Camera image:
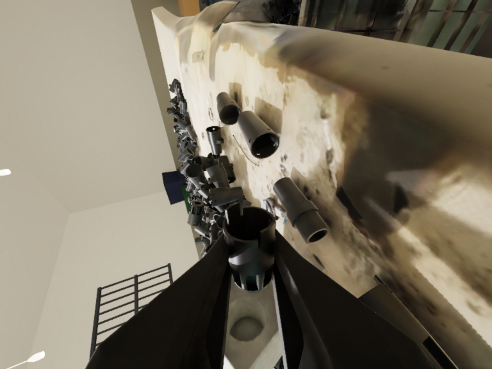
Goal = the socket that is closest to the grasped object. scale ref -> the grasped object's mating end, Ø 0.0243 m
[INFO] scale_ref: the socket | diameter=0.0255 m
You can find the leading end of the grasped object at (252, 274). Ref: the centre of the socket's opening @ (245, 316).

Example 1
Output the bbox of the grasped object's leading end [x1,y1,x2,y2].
[233, 258, 271, 293]

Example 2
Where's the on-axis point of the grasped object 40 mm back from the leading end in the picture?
(248, 219)

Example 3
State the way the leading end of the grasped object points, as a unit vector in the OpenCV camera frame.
[0.06, 0.86, 0.51]

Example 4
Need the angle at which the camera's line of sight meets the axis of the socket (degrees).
26°

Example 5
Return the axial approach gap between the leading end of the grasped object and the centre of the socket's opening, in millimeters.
32.9 mm

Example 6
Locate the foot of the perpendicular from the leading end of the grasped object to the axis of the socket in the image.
(241, 284)

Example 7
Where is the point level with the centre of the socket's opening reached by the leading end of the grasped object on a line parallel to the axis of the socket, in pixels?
(254, 306)

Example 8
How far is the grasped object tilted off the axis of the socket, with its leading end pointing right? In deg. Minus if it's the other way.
0

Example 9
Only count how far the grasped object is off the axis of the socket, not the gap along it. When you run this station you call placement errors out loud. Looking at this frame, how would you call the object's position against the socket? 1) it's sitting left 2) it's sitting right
2

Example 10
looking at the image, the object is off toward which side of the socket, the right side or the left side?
the right side

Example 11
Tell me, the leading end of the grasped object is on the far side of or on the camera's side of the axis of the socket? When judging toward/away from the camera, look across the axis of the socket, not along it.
Far side

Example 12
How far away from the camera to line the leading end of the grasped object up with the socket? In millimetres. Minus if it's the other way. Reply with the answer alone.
-5.3

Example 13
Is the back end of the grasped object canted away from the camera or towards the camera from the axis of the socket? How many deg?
0°
